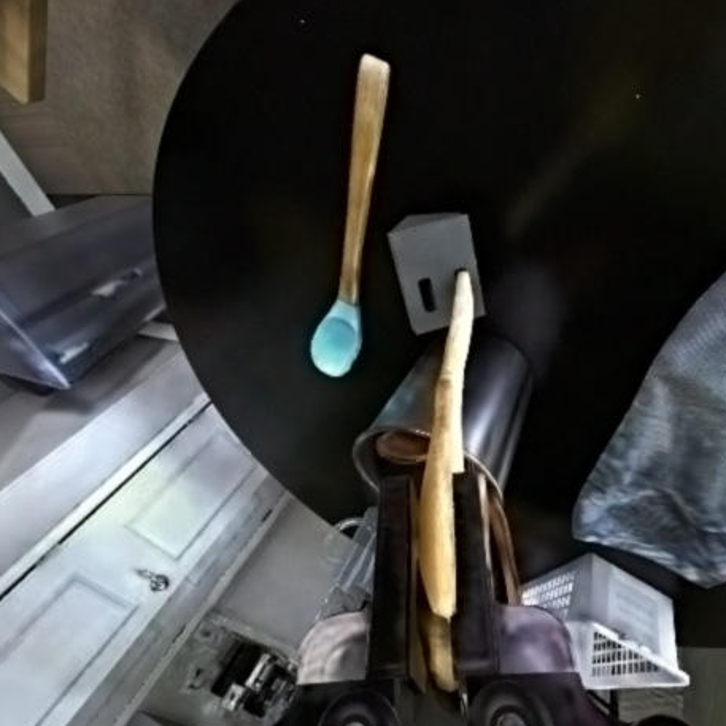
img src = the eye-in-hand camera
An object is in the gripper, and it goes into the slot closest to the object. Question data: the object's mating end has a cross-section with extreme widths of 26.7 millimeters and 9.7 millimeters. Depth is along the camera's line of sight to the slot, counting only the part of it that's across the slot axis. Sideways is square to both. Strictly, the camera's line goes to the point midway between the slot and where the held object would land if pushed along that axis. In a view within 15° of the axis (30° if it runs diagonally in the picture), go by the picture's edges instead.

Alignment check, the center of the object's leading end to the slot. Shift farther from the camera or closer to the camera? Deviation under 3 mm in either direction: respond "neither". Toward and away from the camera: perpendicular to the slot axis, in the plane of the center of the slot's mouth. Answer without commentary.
neither
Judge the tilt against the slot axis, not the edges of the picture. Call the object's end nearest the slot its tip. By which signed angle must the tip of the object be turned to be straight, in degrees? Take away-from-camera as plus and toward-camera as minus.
-11°
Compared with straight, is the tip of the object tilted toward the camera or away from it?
The tip is tilted 11° away from the camera.
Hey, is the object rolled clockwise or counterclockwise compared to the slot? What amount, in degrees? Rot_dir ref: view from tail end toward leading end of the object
0°
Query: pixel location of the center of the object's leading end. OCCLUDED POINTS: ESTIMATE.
[465, 287]
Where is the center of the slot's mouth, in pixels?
[463, 285]
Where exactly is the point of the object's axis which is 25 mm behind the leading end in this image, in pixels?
[464, 295]
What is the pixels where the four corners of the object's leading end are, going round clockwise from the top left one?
[457, 271], [467, 269], [473, 302], [463, 304]
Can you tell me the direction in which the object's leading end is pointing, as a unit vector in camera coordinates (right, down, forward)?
[0.10, -0.51, 0.85]
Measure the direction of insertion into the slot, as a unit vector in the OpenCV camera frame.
[-0.17, -0.42, 0.89]
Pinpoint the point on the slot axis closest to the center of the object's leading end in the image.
[465, 286]
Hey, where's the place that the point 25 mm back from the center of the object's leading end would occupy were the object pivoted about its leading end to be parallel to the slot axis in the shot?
[473, 291]
